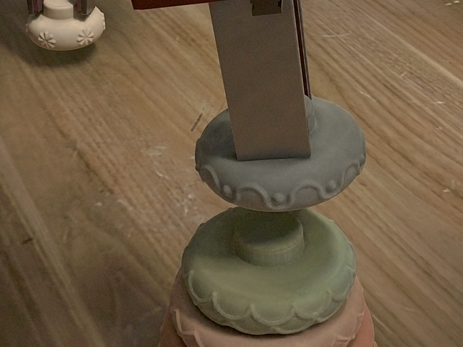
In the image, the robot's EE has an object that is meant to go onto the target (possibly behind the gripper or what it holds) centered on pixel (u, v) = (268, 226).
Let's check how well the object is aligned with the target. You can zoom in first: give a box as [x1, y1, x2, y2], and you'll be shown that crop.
[150, 70, 370, 290]
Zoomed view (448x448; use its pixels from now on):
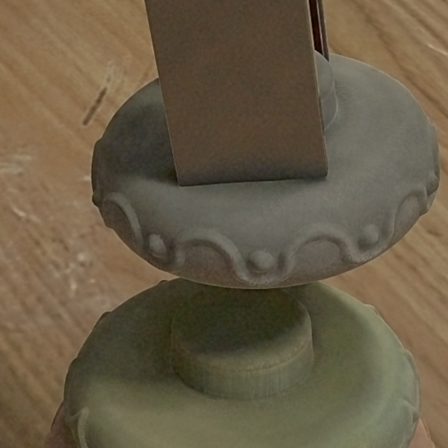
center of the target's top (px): (241, 319)
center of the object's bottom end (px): (268, 202)
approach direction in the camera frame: [0.03, 0.82, 0.57]
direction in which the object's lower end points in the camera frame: [0.10, 0.82, 0.56]
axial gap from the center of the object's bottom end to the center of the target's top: 23 mm
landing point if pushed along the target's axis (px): (268, 302)
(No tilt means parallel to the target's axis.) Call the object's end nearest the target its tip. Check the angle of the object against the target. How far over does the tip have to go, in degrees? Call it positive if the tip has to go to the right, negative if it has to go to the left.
-4.0°
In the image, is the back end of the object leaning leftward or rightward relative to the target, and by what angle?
Leftward, 4.0°
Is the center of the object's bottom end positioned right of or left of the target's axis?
right
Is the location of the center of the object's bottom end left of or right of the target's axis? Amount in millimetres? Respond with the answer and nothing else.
right, 5 mm
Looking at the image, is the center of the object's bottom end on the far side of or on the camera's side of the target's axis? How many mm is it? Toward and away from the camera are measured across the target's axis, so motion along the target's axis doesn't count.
far side, 5 mm
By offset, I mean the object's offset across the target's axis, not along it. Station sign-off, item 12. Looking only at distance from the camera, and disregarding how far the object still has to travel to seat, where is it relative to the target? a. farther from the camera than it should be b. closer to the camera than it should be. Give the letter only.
a
